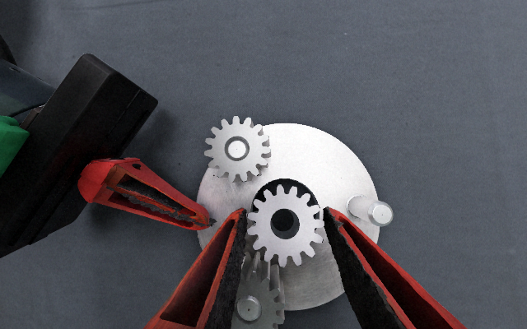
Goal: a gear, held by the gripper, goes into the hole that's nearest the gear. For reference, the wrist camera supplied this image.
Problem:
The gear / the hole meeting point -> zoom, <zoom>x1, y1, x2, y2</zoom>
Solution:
<zoom>210, 170, 350, 310</zoom>
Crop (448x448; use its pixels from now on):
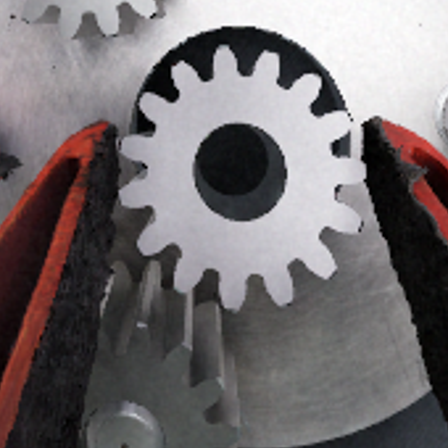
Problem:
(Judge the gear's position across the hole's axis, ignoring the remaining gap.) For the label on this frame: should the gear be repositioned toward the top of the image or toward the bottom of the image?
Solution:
Top
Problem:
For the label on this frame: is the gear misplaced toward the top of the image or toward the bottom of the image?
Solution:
Bottom
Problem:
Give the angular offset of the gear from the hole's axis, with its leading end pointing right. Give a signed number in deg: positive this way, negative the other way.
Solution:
1
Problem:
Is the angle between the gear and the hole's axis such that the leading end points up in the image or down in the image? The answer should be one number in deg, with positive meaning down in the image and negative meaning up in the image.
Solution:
10
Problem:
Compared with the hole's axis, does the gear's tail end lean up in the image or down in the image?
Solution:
Up
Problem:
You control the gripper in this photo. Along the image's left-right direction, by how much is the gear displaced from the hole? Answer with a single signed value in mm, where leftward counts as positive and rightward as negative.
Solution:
+2.1 mm
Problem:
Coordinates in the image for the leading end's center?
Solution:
(232,158)
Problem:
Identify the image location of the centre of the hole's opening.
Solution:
(239,135)
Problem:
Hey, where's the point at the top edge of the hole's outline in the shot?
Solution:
(237,26)
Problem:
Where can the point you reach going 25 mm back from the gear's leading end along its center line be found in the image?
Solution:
(239,170)
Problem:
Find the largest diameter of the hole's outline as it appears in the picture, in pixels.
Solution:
222 px
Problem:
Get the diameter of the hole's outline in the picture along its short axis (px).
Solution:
213 px
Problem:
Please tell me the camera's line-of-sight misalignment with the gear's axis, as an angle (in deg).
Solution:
5°
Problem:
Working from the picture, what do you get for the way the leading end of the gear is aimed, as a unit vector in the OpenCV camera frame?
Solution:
[0.07, 0.26, 0.96]
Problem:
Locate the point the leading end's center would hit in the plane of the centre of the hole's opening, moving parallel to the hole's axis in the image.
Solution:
(230,148)
